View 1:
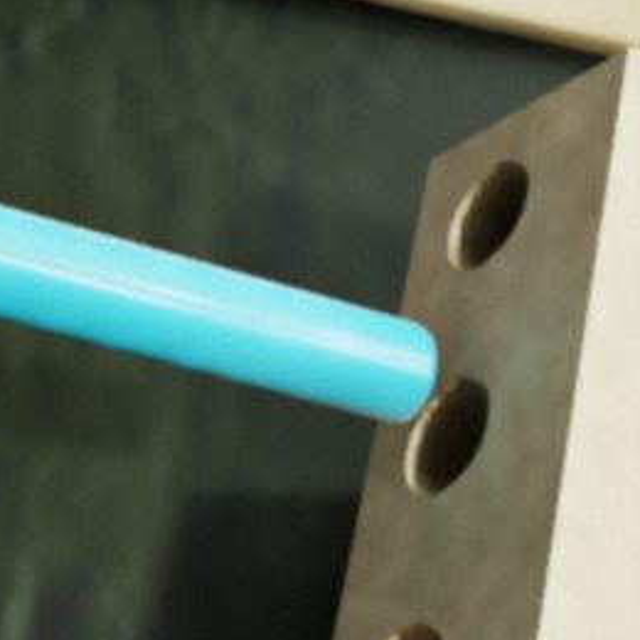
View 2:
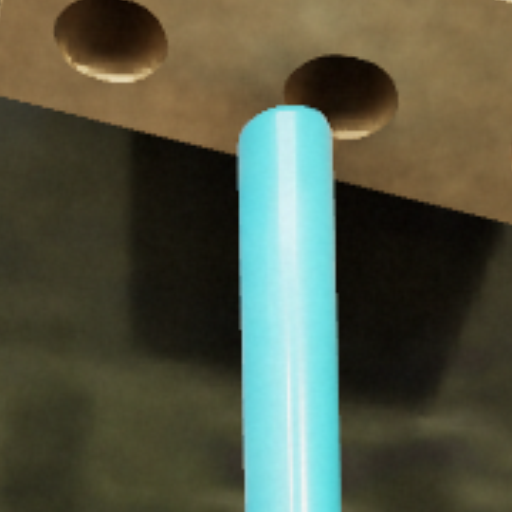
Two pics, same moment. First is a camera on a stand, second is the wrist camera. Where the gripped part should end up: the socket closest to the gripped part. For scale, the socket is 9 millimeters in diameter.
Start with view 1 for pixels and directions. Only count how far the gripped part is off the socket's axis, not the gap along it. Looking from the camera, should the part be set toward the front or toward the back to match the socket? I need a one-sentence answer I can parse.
It should be set toward the front.
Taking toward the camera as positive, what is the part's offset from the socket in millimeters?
-2.8 mm
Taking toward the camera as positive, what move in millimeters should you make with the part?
2.8 mm
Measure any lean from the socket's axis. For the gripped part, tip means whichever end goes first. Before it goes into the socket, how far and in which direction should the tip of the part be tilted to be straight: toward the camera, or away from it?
5.2° toward the camera
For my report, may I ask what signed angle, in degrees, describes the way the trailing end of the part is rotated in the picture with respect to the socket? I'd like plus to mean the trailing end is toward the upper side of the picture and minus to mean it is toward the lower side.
-11.3°
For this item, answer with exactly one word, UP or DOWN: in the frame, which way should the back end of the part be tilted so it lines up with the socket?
UP
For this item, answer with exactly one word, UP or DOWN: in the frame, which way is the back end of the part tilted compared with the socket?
DOWN
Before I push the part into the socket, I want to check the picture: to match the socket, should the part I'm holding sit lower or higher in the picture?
lower
